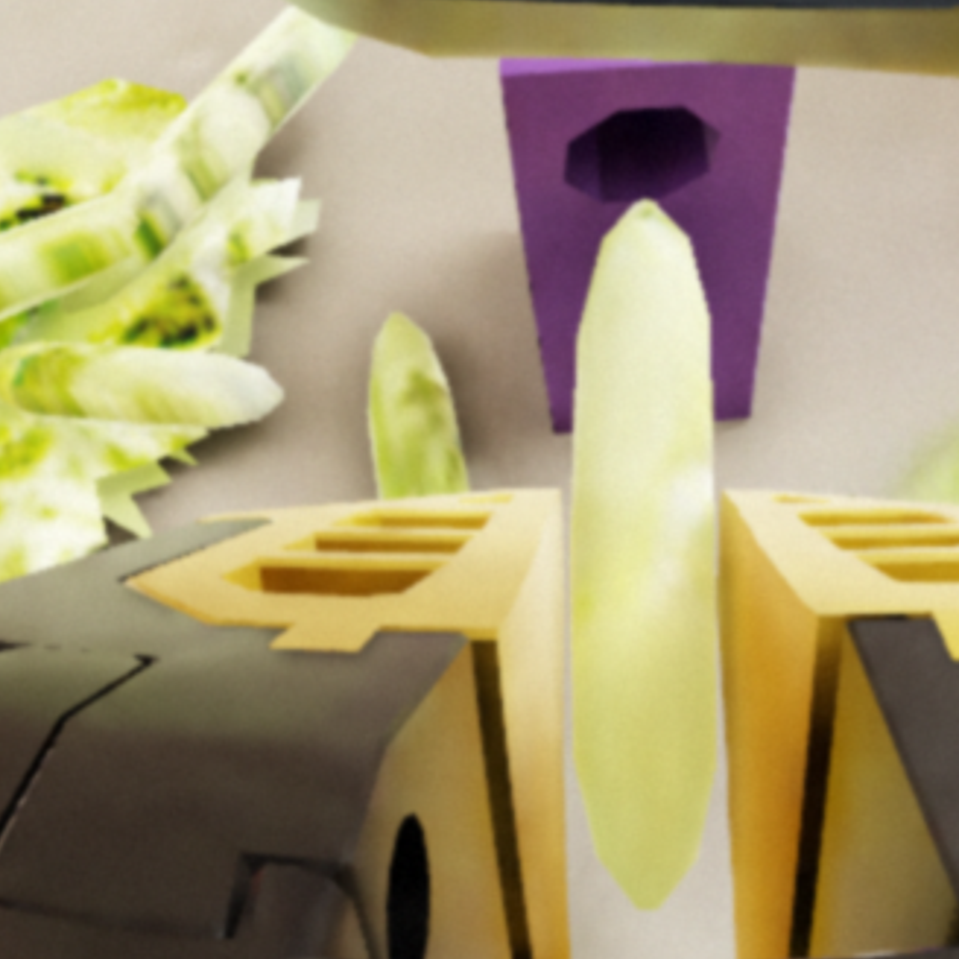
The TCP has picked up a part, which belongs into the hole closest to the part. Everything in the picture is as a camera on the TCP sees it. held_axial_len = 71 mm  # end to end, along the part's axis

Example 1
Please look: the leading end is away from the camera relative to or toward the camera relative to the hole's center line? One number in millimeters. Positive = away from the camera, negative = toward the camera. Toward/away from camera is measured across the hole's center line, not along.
0.0
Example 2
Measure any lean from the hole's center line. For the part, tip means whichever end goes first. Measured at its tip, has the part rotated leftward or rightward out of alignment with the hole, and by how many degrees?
Rightward, 6°
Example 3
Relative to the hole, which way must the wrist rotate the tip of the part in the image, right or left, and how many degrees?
Left, 6 degrees
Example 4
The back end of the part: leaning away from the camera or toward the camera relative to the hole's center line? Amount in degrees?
Away, 14°
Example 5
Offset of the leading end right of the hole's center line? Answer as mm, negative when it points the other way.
0.0
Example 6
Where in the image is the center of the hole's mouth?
(640, 156)
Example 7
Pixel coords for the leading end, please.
(644, 203)
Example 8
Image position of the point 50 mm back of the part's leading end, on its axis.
(642, 687)
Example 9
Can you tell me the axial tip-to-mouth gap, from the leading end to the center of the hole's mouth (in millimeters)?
7.1 mm
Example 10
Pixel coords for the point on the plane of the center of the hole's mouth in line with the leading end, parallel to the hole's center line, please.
(640, 156)
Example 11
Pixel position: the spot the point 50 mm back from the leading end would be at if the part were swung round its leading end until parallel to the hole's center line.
(698, 659)
